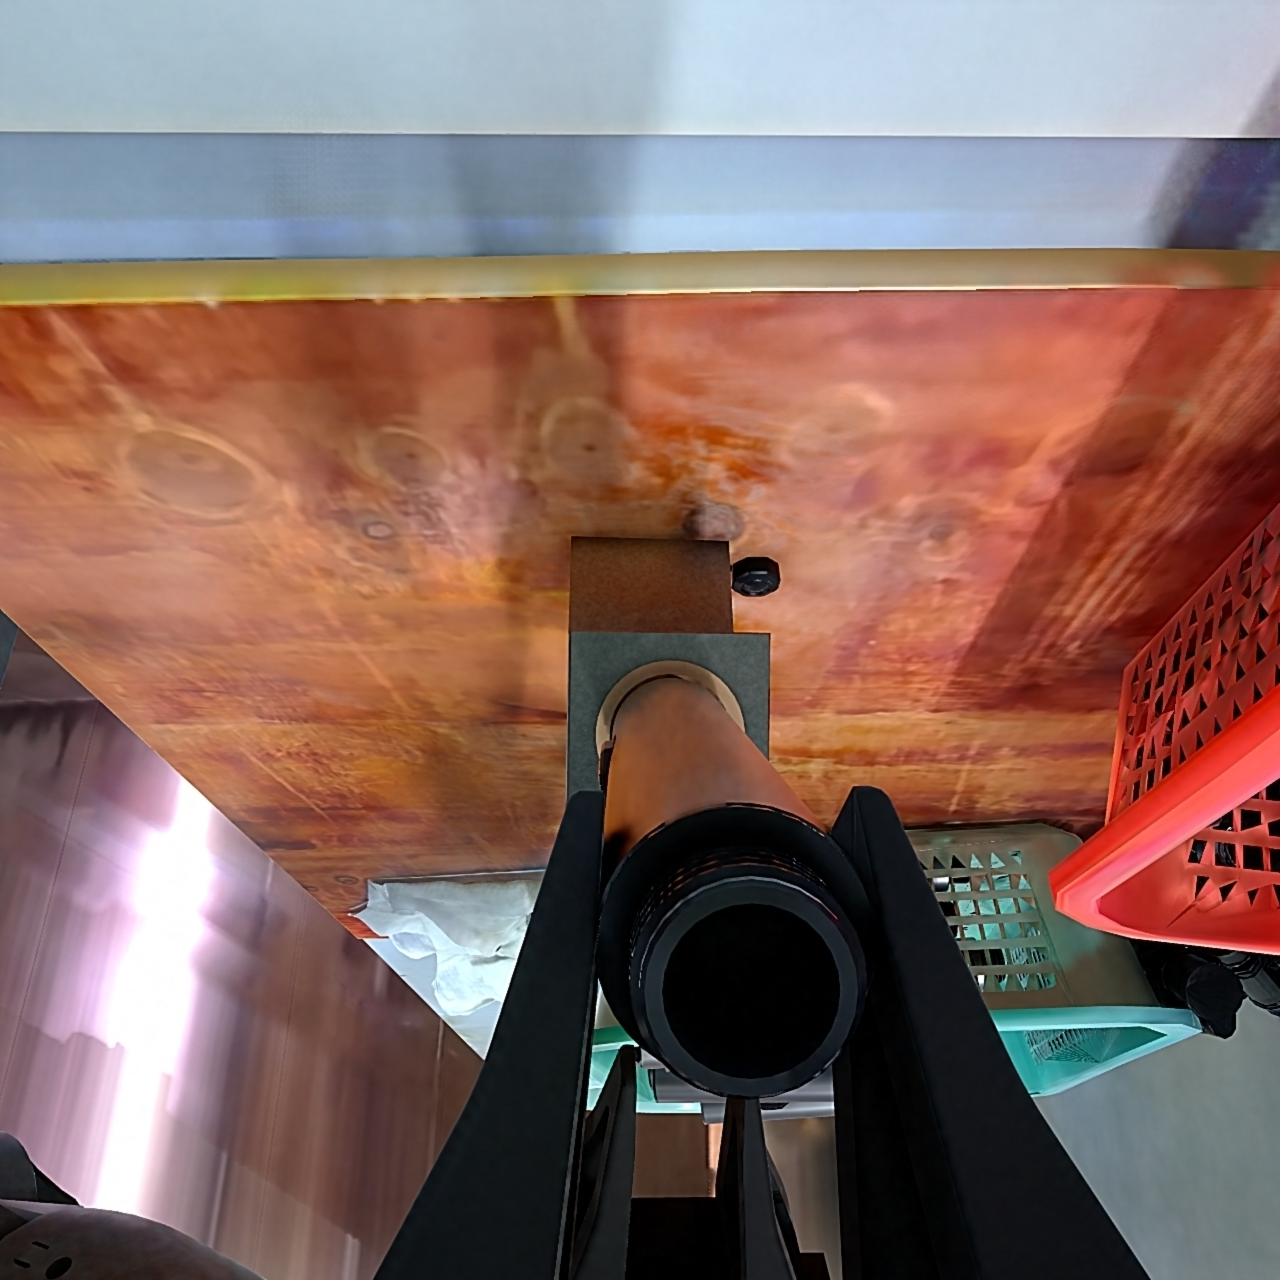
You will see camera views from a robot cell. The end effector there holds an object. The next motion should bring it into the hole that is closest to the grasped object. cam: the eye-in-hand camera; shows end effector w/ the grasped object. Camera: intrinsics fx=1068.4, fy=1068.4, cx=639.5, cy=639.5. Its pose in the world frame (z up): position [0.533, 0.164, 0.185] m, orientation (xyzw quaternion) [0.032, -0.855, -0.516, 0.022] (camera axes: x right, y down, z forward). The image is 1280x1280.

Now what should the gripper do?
Tilt the object's tail end 3.3 degrees right and 3.8 degrees up in the image, pivoting on its leading end. Then guide it straight in.
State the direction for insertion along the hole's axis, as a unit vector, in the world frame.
[0.00, 0.89, -0.45]
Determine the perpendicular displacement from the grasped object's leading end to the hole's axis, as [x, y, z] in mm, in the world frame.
[-0.1, 0.0, 0.0]
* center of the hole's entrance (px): (670, 735)
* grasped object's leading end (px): (670, 735)
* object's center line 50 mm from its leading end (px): (682, 774)
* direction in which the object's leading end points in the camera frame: [-0.01, -0.05, 1.00]
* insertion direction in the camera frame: [-0.07, 0.02, 1.00]
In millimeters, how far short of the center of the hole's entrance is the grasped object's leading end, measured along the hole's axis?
Can't tell exactly from nearly end-on: probably 0 to 12 mm. A side view would settle it.
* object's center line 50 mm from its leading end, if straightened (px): (699, 755)
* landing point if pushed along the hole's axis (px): (670, 735)
